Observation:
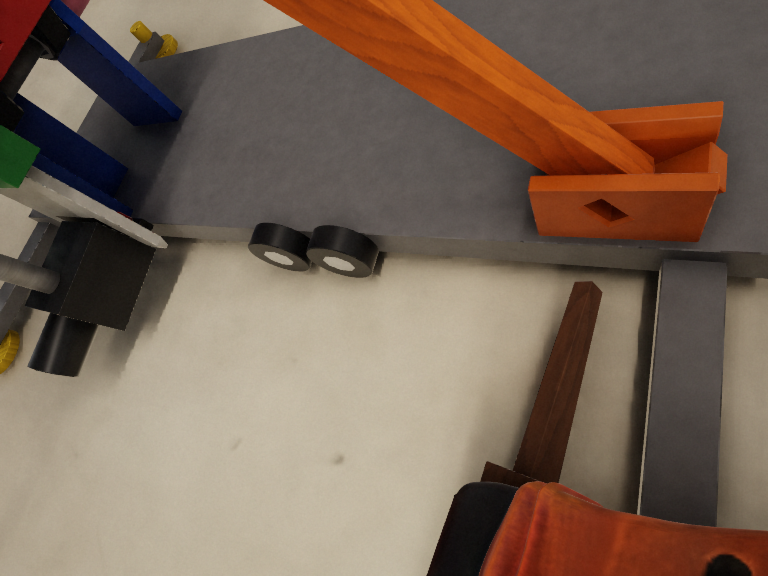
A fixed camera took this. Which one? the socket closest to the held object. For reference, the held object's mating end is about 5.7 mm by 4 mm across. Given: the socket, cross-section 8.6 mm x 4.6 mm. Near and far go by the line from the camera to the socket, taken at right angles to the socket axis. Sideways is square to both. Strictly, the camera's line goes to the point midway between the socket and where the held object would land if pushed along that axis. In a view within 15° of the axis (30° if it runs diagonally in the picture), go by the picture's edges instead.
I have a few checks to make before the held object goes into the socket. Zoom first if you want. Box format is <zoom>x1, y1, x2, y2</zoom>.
<zoom>450, 190, 740, 480</zoom>
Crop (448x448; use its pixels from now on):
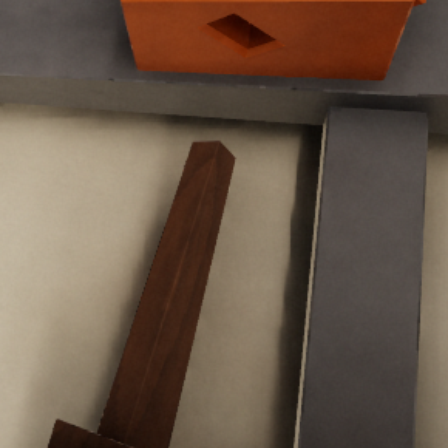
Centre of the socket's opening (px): [240, 35]
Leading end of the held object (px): [214, 148]
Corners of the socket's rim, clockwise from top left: [202, 28], [233, 16], [277, 43], [246, 53]
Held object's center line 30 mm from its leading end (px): [153, 366]
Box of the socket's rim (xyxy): [202, 16, 277, 53]
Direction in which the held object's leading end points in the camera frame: [0.38, -0.88, 0.30]
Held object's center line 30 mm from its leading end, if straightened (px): [185, 377]
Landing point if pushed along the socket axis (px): [227, 41]
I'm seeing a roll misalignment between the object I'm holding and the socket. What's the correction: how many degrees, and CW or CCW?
13.2° CCW
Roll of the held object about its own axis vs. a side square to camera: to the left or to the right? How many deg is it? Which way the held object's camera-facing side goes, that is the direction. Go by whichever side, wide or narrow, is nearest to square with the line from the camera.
Left, 31.7°
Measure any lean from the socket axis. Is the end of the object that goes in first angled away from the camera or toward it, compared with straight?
away
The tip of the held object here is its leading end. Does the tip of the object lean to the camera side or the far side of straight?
It leans to the far side, by 4.4°.
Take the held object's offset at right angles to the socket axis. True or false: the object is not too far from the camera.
False
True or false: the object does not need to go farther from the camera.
True
